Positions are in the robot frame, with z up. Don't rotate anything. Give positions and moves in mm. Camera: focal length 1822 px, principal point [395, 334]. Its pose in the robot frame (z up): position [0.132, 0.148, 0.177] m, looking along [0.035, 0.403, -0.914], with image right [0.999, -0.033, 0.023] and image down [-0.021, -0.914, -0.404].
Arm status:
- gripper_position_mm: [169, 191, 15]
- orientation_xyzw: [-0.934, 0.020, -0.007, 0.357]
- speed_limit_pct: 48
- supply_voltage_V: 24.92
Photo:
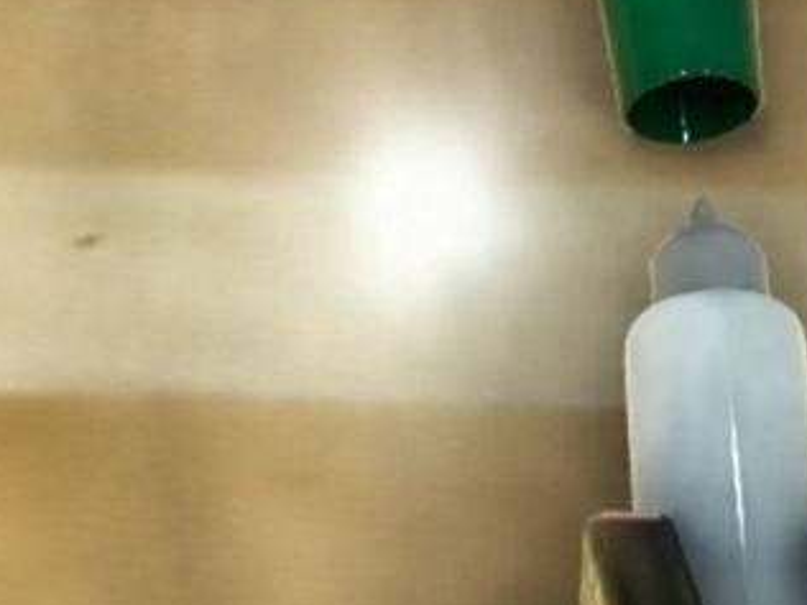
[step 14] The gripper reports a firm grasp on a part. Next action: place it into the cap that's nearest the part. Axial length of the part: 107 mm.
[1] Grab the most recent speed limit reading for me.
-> 48%
